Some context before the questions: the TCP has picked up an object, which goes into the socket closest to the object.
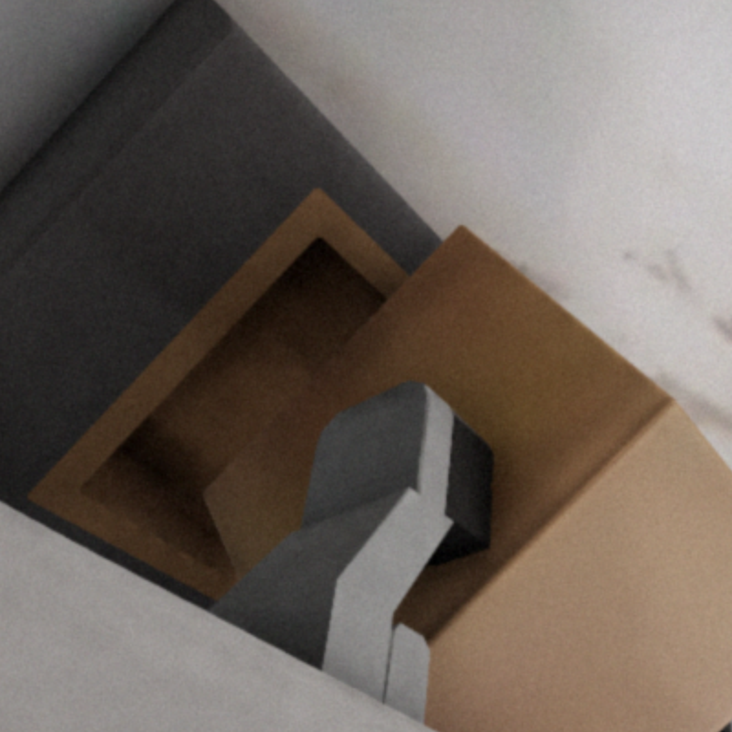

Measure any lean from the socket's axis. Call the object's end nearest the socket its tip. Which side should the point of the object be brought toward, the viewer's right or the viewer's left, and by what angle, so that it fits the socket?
The viewer's right, 2°
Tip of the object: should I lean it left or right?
Right.
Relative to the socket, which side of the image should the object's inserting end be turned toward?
Right
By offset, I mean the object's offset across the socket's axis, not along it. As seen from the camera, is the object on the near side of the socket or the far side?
near
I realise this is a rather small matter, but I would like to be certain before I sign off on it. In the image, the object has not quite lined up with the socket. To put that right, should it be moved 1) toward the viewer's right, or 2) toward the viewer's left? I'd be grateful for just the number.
2
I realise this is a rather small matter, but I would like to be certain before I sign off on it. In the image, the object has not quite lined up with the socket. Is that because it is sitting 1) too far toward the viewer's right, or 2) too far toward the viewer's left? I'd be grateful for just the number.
1
